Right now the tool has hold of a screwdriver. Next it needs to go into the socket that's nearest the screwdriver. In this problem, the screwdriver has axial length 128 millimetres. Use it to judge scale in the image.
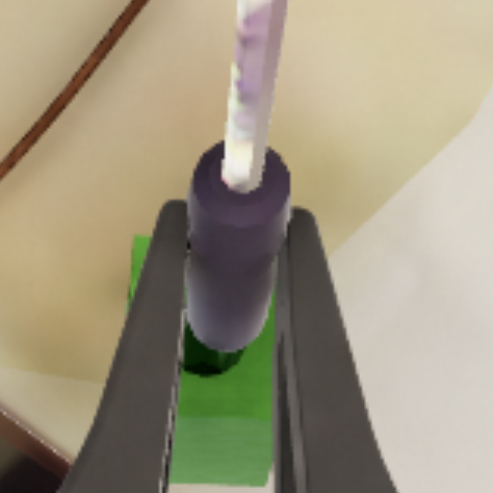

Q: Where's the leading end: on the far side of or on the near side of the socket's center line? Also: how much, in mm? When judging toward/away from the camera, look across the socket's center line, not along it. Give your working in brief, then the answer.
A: Leading end at (225, 319), socket at (205, 335)
Gap along the axis ≈ 6.7 mm
Pushed straight in, it lands at (223, 335)
Its miss has a component of 2.2 px to the far side
Scale that way ≈ 5.5 px/mm
Offset = 2.2 / 5.5 = 0.4 mm
Answer: Far side, 0.4 mm

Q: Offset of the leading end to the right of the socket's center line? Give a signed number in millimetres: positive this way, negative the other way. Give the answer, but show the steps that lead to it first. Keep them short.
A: Leading end at (225, 319), socket at (205, 335)
Gap along the axis ≈ 6.7 mm
Pushed straight in, it lands at (223, 335)
Its miss has a component of 17.8 px right
Scale that way ≈ 5.84 px/mm
Offset = 17.8 / 5.84 = 3.0 mm
Answer: 3.0

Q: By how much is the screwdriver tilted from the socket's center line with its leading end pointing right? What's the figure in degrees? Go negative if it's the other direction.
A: 0

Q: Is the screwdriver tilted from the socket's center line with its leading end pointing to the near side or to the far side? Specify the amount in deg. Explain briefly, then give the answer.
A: If it were straight, the screwdriver would be seen about 24° from end-on
It's seen about 19° from end-on
Its rear end leans 24 - 19 = 5° to the near side, so its leading end points to the far side
Answer: Far side, 5°
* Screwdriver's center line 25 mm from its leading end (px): (231, 263)
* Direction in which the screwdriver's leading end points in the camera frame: [0.01, 0.51, 0.86]
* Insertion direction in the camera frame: [0.00, 0.58, 0.81]
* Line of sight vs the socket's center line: 23°
